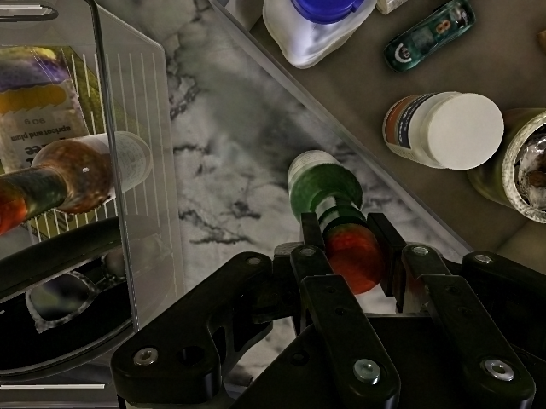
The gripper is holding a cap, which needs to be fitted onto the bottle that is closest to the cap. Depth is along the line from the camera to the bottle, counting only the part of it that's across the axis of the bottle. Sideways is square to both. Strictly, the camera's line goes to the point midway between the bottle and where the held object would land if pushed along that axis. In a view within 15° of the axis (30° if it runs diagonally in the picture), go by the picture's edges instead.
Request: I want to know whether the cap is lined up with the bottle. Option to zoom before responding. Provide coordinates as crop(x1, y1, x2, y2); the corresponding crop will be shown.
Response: crop(290, 200, 400, 310)
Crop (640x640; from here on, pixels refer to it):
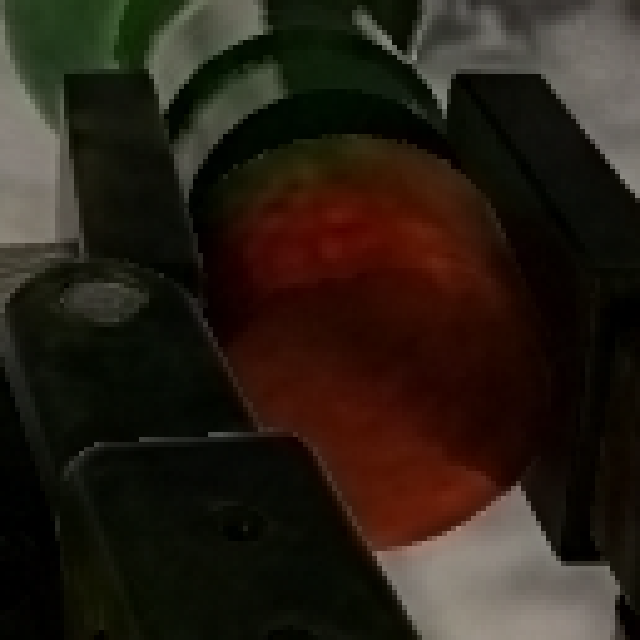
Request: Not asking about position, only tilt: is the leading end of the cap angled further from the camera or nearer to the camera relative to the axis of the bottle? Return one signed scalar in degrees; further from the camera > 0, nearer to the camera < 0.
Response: -14
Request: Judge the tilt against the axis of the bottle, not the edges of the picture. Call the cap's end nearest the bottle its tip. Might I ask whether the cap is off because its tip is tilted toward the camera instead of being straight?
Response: Yes
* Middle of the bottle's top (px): [329, 230]
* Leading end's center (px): [329, 283]
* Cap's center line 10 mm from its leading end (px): [356, 367]
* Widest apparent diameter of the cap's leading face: 356 px
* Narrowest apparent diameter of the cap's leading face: 285 px
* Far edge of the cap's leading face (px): [395, 407]
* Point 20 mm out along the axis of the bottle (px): [378, 327]
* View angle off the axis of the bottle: 22°
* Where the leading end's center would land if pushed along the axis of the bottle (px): [309, 240]
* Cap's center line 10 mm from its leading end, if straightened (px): [354, 335]
